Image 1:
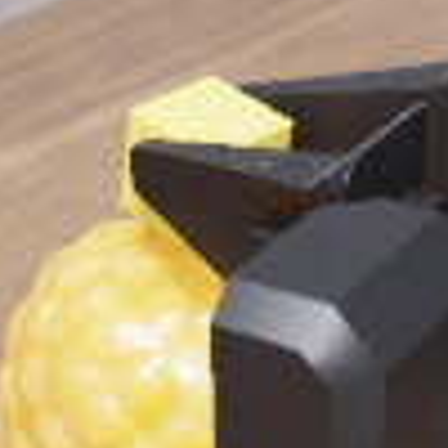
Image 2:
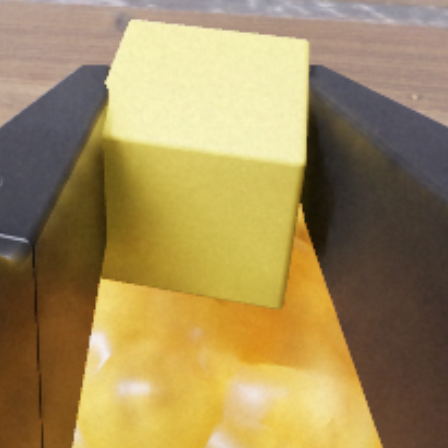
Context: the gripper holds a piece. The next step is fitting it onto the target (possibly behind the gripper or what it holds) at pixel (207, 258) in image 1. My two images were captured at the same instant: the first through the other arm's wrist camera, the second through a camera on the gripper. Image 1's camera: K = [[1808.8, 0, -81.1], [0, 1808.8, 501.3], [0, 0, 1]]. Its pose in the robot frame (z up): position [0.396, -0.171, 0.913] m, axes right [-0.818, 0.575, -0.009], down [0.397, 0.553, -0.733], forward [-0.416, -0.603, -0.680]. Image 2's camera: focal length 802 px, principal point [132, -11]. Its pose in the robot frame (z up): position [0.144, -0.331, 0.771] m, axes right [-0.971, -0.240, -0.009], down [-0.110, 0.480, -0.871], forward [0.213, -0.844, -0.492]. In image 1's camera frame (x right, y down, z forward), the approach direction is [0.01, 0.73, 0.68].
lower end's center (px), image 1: [197, 213]
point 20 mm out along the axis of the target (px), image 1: [217, 182]
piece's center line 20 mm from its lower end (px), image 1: [208, 134]
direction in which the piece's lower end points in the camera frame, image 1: [-0.01, 0.74, 0.68]
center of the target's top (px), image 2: [206, 297]
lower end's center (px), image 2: [197, 223]
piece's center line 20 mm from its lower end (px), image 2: [205, 110]
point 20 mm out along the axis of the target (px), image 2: [211, 192]
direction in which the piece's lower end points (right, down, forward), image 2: [-0.01, 0.86, 0.50]
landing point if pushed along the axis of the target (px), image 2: [195, 279]
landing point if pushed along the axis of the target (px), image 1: [192, 255]
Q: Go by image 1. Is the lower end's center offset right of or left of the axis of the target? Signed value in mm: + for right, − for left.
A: -3
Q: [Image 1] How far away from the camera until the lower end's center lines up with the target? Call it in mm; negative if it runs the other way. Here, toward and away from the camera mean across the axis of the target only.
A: 0
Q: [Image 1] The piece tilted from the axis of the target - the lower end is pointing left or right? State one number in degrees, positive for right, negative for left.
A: -1.1
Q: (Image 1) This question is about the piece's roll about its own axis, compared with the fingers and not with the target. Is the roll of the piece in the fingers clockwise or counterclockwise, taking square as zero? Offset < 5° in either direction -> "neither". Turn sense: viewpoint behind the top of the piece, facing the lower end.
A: clockwise
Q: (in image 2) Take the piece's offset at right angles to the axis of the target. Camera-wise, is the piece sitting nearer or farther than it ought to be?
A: farther
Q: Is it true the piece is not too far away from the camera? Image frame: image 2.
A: No
